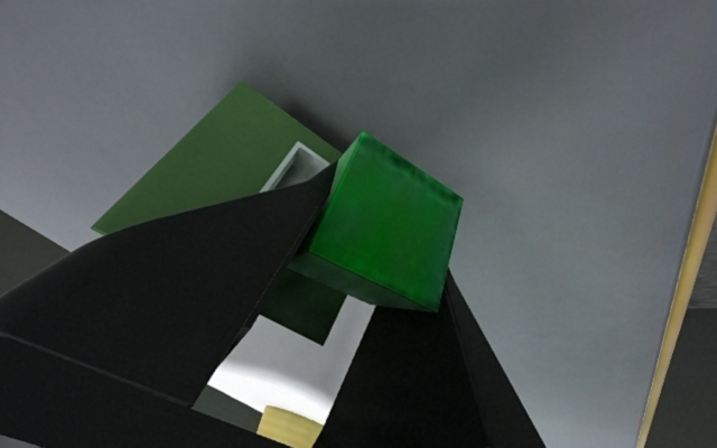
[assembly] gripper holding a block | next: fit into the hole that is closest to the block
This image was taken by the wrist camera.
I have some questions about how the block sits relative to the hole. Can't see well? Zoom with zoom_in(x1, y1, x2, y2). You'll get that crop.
zoom_in(160, 68, 540, 448)
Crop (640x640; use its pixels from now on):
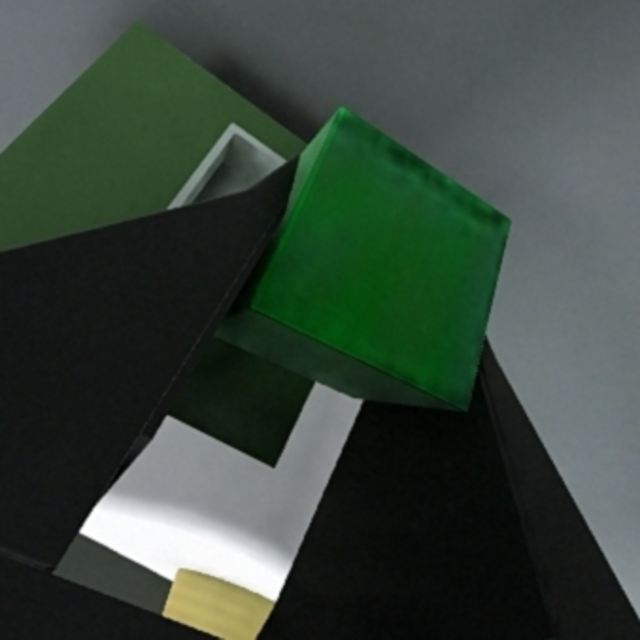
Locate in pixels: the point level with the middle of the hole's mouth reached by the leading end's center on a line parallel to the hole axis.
[305, 295]
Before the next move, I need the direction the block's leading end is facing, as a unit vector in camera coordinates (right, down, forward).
[-0.43, 0.21, 0.88]
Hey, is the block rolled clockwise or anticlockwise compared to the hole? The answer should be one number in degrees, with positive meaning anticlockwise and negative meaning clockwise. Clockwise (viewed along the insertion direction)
6
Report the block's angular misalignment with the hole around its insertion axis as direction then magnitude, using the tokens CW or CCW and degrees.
CCW 6
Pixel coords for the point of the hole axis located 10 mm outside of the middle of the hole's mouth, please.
[278, 221]
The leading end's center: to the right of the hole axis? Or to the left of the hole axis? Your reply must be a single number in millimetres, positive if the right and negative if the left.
10.9
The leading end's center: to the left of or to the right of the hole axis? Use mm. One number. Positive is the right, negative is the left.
10.9
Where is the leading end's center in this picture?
[312, 292]
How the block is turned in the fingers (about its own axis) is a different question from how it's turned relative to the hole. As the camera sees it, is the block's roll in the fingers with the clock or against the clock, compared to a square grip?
against the clock
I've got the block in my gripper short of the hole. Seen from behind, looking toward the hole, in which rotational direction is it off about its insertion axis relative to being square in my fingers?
Counter-clockwise
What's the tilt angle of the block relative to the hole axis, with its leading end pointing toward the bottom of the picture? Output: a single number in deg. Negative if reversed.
-1
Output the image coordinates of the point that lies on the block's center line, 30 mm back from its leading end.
[375, 267]
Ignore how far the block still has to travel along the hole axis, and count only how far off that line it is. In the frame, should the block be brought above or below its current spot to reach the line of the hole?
Above
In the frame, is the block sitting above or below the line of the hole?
Below
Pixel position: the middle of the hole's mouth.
[265, 234]
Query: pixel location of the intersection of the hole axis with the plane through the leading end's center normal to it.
[270, 229]
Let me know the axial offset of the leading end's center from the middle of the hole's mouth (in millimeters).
4.2 mm
